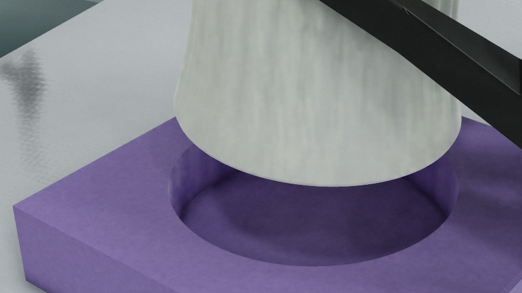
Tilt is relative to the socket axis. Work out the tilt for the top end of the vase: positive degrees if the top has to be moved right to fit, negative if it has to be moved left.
-4°
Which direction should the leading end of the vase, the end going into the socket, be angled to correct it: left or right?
right
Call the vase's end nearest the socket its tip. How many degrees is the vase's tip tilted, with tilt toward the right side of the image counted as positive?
-4°
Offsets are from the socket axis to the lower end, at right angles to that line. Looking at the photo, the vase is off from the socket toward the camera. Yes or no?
No
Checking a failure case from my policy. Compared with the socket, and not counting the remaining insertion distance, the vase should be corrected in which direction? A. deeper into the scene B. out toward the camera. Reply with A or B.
B
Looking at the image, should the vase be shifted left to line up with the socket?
Yes
